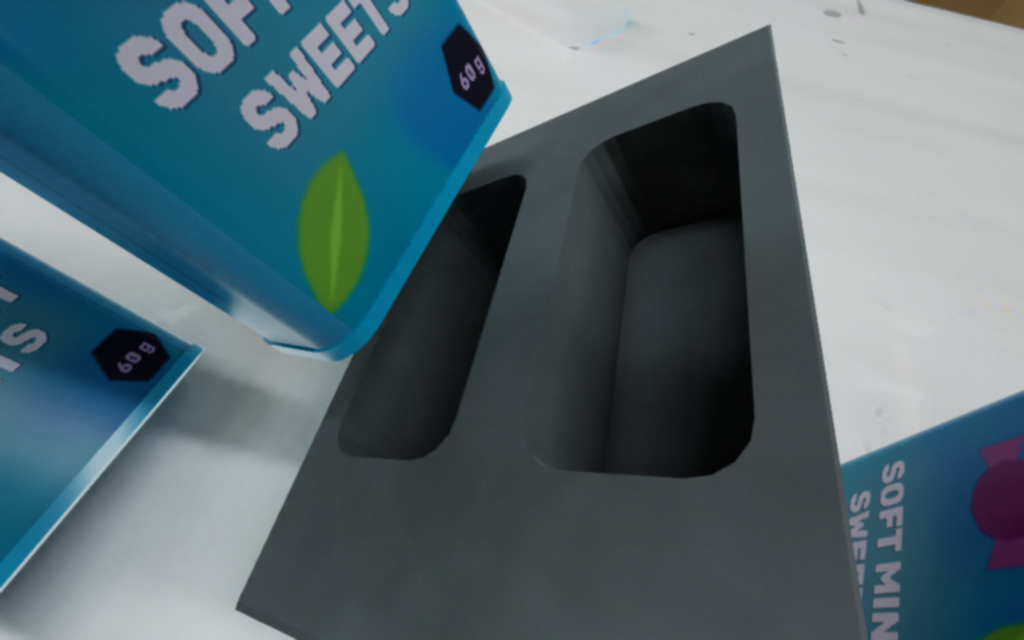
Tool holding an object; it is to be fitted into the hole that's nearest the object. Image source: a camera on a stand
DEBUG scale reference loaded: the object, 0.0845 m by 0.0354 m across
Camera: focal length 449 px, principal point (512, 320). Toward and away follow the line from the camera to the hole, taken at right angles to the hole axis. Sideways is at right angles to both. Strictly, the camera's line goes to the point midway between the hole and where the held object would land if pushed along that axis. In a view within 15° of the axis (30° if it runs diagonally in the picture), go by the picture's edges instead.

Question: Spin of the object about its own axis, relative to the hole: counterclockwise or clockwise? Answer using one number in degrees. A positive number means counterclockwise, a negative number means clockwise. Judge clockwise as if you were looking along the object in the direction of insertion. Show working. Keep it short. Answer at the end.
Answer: Across its leading end, its midline runs from (304, 356) to (471, 101)
Matched to the hole, that would run from (325, 357) to (451, 108)
So it's rolled about 10° clockwise
=> -10
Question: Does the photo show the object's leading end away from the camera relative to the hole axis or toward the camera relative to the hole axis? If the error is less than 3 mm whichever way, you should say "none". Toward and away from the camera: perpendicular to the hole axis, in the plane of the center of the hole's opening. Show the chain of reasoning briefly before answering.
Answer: Leading end at (401, 208), hole at (440, 296)
Gap along the axis ≈ 20.7 mm
Pushed straight in, it lands at (452, 261)
Its miss has a component of 15.1 px away from the camera
Scale that way ≈ 1.94 px/mm
Offset = 15.1 / 1.94 = 7.8 mm
=> Away
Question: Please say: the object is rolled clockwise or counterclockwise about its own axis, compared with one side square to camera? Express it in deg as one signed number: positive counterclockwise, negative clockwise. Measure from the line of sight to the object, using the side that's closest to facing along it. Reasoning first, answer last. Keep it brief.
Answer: Across its leading end, its midline runs from (304, 356) to (471, 101)
Square to the camera, that would run from (270, 322) to (530, 96)
So it's rolled about 34° counterclockwise
=> +34
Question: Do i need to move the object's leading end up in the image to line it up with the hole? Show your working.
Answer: Leading end at (401, 208), hole at (440, 296)
Gap along the axis ≈ 20.7 mm
Pushed straight in, it lands at (452, 261)
Its miss has a component of 33.6 px up in the image
Scale that way ≈ 3.72 px/mm
Offset = 33.6 / 3.72 = 9.0 mm
=> No
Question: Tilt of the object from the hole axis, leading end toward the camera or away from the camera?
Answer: Away
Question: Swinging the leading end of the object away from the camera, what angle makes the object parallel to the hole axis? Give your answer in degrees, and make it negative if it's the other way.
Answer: -3
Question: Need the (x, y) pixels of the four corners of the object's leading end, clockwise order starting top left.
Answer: (428, 114), (521, 84), (355, 366), (264, 349)
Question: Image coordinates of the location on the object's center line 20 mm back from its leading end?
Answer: (341, 140)
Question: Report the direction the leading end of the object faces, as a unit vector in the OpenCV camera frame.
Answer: [0.47, 0.56, 0.68]
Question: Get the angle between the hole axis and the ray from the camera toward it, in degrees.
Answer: 58°
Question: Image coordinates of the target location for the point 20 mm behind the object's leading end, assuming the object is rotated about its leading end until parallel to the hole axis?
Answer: (337, 142)
